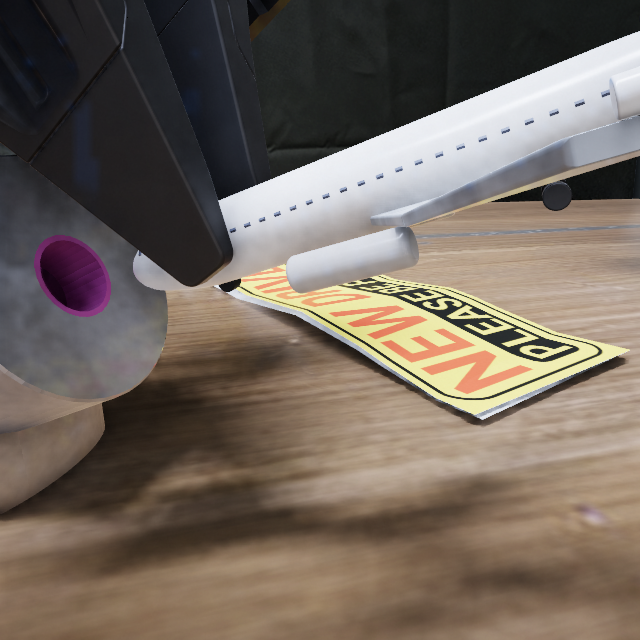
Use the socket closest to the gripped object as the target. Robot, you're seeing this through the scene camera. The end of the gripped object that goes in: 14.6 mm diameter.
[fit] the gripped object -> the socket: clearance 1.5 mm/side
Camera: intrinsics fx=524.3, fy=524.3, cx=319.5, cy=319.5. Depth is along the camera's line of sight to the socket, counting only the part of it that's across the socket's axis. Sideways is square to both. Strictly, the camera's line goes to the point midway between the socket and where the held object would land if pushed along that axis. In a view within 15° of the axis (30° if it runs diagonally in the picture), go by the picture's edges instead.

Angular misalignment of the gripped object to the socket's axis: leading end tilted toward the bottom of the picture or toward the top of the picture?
Up

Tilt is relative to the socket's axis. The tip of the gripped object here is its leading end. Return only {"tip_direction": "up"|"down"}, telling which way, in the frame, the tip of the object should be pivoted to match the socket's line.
{"tip_direction": "down"}

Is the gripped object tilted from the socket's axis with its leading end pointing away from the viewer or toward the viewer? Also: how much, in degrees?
2° away

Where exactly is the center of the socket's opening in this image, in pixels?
[75, 275]

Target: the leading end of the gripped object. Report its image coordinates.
[138, 272]

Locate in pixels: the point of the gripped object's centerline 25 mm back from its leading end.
[230, 241]

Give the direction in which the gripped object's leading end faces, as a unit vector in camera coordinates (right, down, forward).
[-0.88, 0.21, 0.43]

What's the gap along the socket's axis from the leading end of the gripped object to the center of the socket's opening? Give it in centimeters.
1.87 cm

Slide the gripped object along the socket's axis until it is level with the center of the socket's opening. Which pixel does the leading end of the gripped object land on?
[81, 300]

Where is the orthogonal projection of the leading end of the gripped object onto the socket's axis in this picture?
[131, 246]
